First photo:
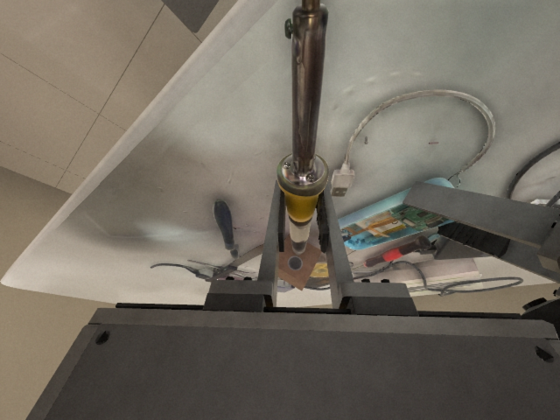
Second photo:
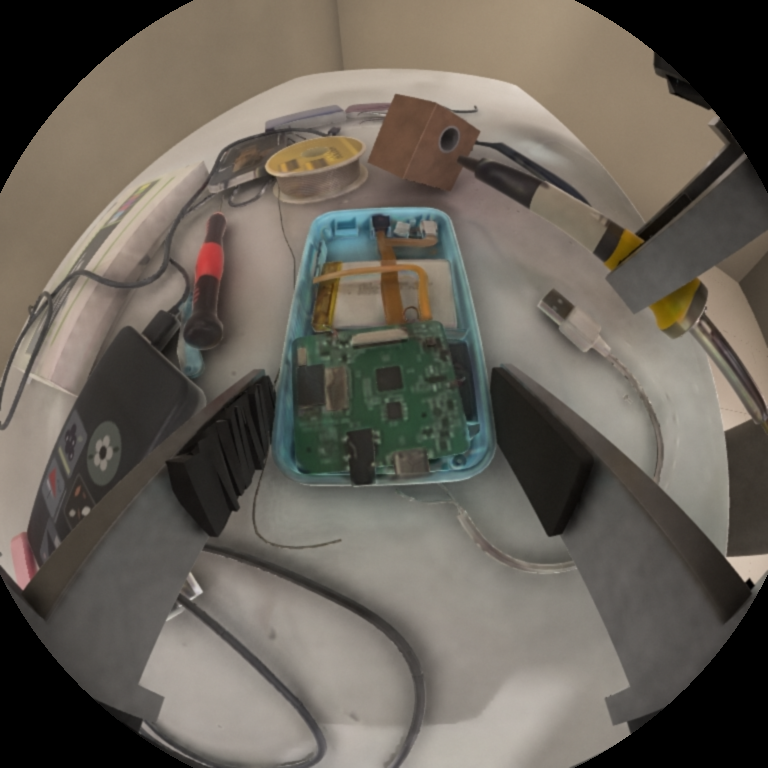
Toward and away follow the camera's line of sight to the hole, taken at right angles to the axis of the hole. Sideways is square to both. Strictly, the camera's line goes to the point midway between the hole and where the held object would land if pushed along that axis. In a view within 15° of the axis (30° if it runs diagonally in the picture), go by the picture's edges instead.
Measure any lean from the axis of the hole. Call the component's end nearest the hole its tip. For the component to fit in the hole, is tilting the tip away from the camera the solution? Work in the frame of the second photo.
Yes
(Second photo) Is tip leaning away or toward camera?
toward
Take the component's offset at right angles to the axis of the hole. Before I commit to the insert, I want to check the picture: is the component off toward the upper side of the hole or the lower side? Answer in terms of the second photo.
It's off toward the lower side in the picture.
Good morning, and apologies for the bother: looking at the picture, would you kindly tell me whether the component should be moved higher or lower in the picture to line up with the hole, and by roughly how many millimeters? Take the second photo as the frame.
Higher, by 8.4 mm
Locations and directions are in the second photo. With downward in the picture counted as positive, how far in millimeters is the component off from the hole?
+8.4 mm
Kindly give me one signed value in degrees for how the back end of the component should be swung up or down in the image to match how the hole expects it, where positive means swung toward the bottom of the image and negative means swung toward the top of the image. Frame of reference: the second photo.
+3°
